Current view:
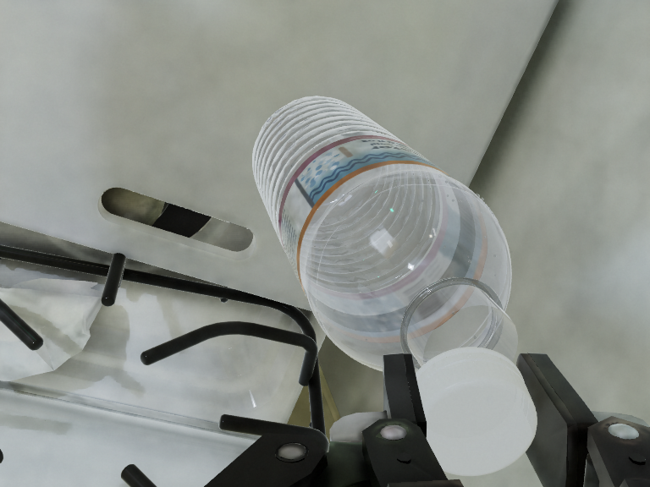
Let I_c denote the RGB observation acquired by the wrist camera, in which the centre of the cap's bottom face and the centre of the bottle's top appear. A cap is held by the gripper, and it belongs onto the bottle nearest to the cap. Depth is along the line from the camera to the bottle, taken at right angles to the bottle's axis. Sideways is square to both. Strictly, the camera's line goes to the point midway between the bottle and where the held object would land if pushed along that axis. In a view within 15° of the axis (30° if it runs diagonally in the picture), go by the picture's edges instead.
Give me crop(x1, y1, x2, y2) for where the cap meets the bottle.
crop(290, 180, 580, 470)
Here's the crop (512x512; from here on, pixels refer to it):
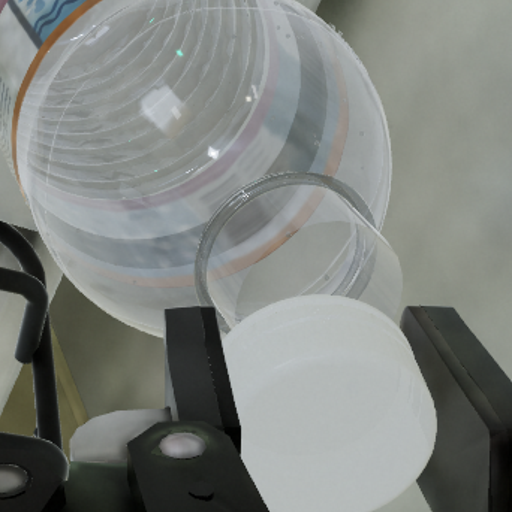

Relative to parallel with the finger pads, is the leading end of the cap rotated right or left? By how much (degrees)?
Left, 2 degrees
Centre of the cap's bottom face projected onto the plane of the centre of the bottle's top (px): (266, 323)
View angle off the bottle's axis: 37 degrees
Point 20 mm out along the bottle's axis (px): (350, 336)
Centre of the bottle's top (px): (290, 262)
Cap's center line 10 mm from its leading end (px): (325, 431)
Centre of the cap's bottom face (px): (309, 383)

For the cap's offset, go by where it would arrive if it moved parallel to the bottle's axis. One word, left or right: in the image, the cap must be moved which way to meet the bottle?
right

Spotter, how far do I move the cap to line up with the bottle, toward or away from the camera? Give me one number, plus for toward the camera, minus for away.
+6.3 mm
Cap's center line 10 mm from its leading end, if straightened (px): (341, 427)
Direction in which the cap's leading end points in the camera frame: [-0.02, -0.41, 0.91]
